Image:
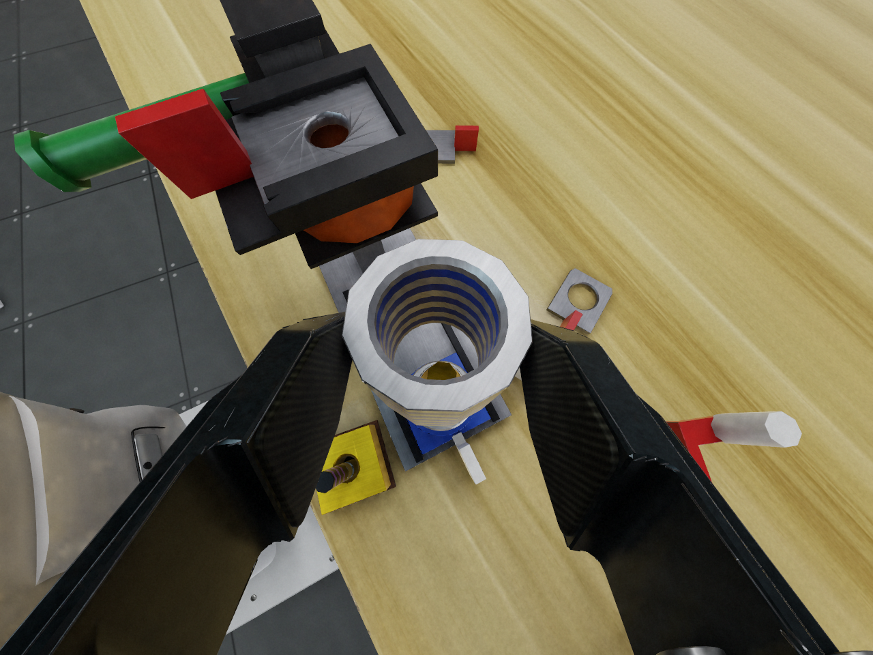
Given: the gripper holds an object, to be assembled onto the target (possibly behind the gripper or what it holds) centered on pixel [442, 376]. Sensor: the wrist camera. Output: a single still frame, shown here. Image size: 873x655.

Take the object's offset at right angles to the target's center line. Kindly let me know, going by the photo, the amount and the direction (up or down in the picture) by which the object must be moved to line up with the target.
Down, 4.2 mm

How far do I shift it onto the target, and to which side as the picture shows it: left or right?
2.3 mm to the right

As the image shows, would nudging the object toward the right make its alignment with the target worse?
No

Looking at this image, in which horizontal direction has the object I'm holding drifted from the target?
To the left.

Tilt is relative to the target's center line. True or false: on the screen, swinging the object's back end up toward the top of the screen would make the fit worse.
True

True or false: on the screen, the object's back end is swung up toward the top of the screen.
True

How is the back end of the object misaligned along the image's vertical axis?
Tilted up
